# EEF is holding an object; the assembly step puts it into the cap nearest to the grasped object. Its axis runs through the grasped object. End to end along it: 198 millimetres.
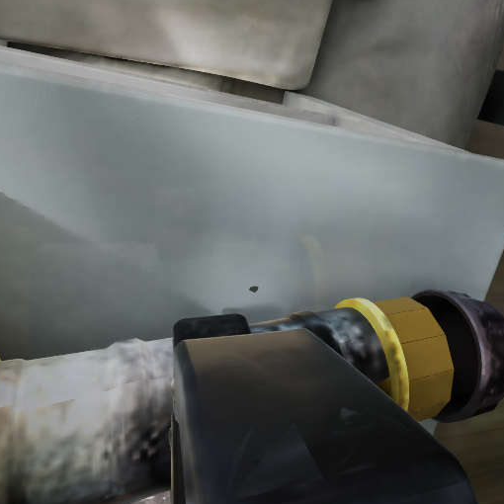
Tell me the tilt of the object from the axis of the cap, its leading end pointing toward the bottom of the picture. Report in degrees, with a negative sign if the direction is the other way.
-7
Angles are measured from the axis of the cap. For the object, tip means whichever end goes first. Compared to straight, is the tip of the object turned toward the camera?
Yes
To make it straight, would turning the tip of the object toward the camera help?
No
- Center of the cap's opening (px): (432, 353)
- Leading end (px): (411, 355)
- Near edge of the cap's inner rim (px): (477, 350)
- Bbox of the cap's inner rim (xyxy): [395, 294, 478, 416]
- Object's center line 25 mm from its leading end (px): (359, 367)
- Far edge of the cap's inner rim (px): (395, 355)
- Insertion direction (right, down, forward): [0.86, 0.12, 0.49]
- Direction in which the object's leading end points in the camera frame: [0.88, -0.02, 0.47]
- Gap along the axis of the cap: 12 mm
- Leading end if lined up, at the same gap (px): (410, 354)
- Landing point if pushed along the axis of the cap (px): (433, 353)
